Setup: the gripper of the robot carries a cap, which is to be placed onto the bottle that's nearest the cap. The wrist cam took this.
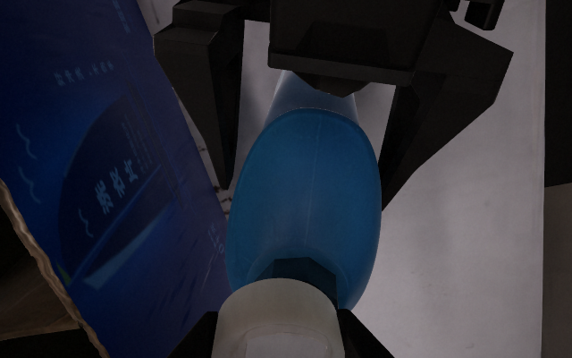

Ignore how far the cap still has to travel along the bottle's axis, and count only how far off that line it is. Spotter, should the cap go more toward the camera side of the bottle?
No
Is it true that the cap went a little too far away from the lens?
No
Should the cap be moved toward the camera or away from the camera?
away from the camera
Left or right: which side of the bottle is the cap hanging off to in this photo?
left
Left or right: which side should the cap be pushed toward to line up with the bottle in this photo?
right
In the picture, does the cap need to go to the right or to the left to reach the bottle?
It needs to go to the right.
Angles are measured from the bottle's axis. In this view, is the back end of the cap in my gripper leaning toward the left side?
No
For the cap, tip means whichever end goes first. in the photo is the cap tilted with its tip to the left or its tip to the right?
left
